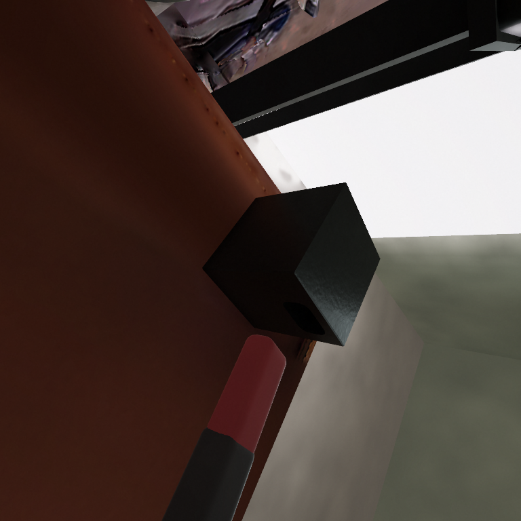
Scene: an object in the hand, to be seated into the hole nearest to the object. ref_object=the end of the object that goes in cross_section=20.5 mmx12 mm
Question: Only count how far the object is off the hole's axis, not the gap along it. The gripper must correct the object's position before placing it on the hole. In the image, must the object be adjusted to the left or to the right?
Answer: To the right
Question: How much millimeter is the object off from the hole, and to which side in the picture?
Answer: 7 mm to the left
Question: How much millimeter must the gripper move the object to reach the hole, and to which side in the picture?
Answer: 7 mm to the right
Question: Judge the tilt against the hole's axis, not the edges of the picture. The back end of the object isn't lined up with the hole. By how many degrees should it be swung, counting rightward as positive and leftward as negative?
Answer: -7°
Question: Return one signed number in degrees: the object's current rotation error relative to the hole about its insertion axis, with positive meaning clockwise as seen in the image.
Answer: 8
